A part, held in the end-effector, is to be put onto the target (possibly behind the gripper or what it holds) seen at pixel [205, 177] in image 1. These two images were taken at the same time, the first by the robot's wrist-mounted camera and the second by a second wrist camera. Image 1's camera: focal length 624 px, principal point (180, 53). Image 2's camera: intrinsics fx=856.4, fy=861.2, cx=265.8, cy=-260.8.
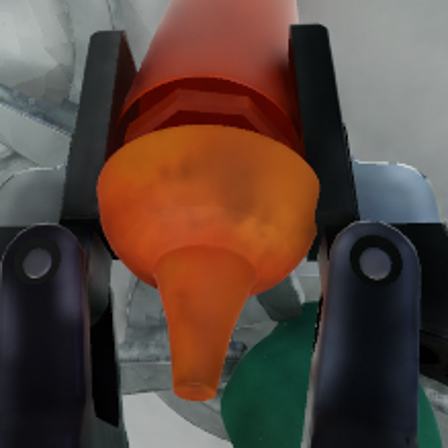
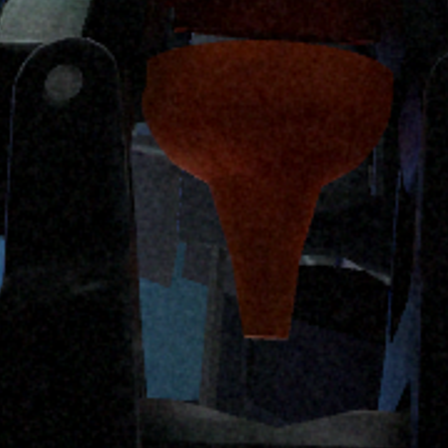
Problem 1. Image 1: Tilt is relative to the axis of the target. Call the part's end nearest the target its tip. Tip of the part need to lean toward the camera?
No
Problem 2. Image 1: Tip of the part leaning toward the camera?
Yes
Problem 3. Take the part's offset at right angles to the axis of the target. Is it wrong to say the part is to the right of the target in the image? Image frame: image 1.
No
